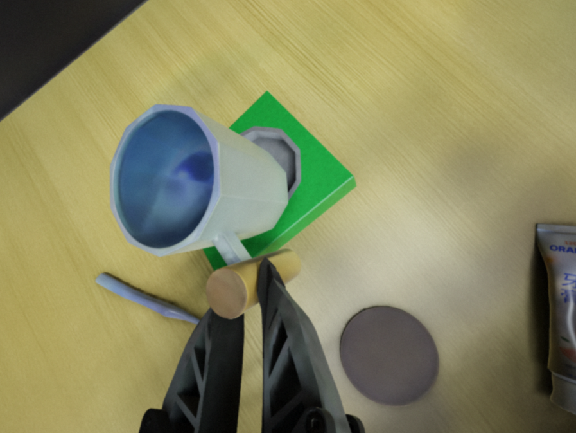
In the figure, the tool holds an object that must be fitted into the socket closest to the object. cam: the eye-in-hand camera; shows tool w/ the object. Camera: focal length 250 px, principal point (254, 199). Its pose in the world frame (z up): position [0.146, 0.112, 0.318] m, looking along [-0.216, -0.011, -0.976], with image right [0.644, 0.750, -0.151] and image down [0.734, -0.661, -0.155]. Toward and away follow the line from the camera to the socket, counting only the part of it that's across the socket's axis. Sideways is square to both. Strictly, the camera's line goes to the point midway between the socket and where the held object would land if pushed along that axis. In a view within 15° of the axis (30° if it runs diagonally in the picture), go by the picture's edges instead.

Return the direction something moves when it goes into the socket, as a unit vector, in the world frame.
[0.24, 0.16, -0.96]
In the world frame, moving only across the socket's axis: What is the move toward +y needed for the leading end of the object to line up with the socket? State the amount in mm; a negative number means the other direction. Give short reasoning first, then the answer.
Move toward the bottom of the picture ≈ -19.2 mm, along [0.26, -0.96, -0.10]
Move away from the viewer ≈ 11.7 mm, along [-0.93, -0.23, -0.28]
y: -19.2 × -0.96 + 11.7 × -0.23 = 15.7 mm
Answer: 15.7
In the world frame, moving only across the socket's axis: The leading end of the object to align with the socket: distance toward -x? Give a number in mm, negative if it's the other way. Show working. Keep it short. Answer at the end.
Move toward the bottom of the picture ≈ -19.2 mm, along [0.26, -0.96, -0.10]
Move away from the viewer ≈ 11.7 mm, along [-0.93, -0.23, -0.28]
x: -19.2 × 0.26 + 11.7 × -0.93 = -15.9 mm
Answer: 15.9
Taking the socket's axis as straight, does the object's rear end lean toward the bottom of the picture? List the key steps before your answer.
Leading end at (246, 192)
50 mm back along its center line: (214, 187)
If it were straight, that would be at (216, 176)
The difference has a component of 10.4 px toward the bottom of the picture
At about 1.36 px/mm, that's 10.4 / 1.36 = 7.6 mm
Its rear end leans asin(7.6 / 50) = 9° that way, so its leading end points toward the top of the picture
Answer: Yes
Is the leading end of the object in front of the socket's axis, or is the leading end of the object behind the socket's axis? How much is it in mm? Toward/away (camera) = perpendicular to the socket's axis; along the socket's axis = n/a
11.7 mm in front
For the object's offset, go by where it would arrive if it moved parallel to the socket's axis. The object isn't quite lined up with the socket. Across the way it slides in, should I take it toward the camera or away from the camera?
away
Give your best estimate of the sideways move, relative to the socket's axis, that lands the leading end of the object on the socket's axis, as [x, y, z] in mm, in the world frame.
[-15.9, 15.8, -1.4]
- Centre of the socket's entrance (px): (252, 172)
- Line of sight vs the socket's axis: 32°
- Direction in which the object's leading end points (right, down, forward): [0.44, 0.05, 0.89]
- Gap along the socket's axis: 8.7 mm
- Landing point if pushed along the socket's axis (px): (251, 194)
